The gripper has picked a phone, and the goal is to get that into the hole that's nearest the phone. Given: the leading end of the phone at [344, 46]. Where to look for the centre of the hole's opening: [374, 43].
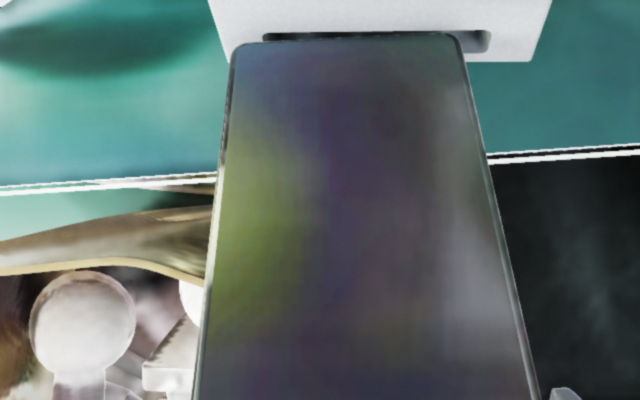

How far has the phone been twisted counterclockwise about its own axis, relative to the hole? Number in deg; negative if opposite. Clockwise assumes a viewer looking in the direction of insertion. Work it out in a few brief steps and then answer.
Across its leading end, its midline runs from [239, 52] to [450, 41]
Matched to the hole, that would run from [239, 53] to [451, 39]
So it's rolled about 1° clockwise
Final answer: -1
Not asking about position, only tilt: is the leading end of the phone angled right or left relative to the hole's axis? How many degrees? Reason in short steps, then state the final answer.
Leading end at [344, 46]
50 mm back along its center line: [351, 170]
If it were straight, that would be at [338, 187]
The difference has a component of 12.8 px right
At about 3.67 px/mm, that's 12.8 / 3.67 = 3.5 mm
Its back end leans asin(3.5 / 50) = 4° that way, so its leading end points left
Final answer: left, 4°
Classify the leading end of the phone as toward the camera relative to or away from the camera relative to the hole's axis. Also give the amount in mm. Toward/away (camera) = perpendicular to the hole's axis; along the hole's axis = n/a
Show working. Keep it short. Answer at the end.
Leading end at [344, 46], hole at [374, 43]
Gap along the axis ≈ 3.4 mm
Pushed straight in, it lands at [344, 38]
Its miss has a component of 4.2 px toward the camera
Scale that way ≈ 2.14 px/mm
Offset = 4.2 / 2.14 = 2.0 mm
Final answer: toward, 2.0 mm
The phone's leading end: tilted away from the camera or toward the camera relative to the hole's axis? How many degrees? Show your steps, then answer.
If it were straight, the phone would be seen about 49° from end-on
It's seen about 40° from end-on
Its back end leans 49 - 40 = 9° toward the camera, so its leading end points away from the camera
Final answer: away, 9°
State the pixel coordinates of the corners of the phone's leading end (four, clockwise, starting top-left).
[237, 40], [452, 29], [449, 52], [241, 63]
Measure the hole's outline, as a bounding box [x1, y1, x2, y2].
[260, 29, 492, 55]
